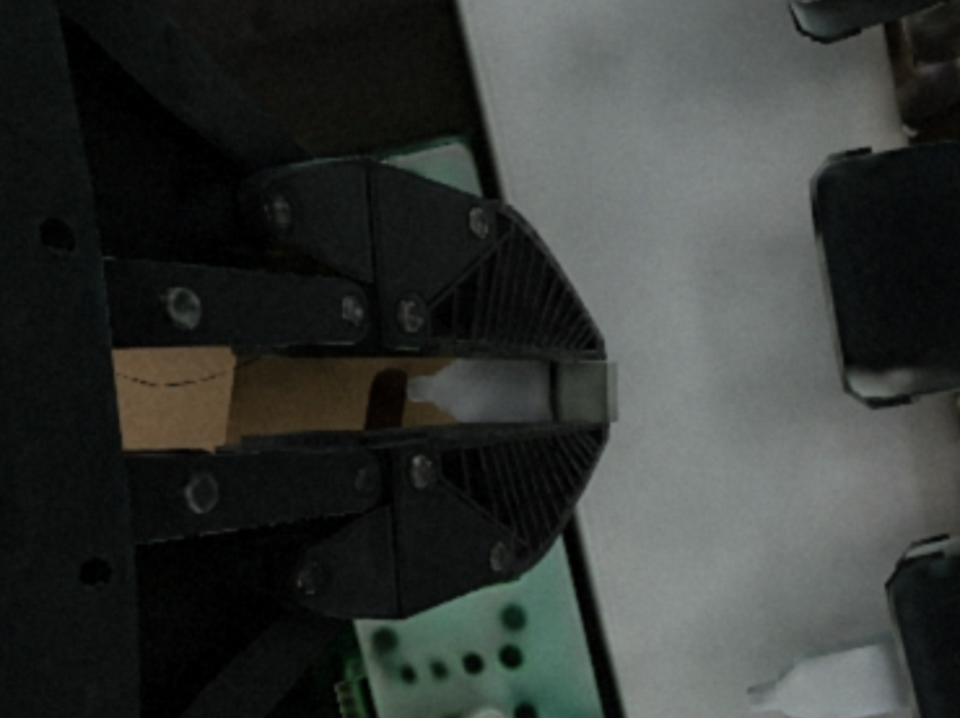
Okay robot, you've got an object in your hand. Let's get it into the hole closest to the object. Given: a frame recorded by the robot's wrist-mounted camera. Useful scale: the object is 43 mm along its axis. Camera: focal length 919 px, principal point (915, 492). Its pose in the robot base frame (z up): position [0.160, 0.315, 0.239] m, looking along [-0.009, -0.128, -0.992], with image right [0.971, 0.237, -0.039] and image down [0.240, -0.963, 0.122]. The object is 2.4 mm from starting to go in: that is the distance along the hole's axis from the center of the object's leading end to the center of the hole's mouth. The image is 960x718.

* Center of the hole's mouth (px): (384, 419)
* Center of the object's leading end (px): (413, 389)
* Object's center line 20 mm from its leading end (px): (505, 390)
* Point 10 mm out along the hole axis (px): (432, 430)
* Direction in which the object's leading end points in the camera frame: [-0.99, -0.03, 0.12]
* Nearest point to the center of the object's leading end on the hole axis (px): (396, 421)
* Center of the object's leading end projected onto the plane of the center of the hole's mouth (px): (402, 386)
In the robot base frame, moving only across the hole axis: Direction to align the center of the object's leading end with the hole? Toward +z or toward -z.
+z
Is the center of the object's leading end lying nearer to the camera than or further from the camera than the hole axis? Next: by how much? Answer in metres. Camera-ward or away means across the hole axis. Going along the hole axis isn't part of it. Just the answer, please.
0.0031 m further
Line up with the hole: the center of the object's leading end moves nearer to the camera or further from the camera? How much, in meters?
0.0031 m nearer
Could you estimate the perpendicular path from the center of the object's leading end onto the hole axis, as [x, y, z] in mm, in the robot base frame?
[0.0, -6.7, 4.3]
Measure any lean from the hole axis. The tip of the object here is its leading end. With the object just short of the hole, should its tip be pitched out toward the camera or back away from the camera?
Out toward the camera
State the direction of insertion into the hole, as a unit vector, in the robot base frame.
[-1.00, 0.00, 0.00]
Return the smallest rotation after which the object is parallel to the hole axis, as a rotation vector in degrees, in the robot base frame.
[0, 5, -13]
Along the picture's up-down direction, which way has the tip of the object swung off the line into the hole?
Downward
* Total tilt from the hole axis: 14°
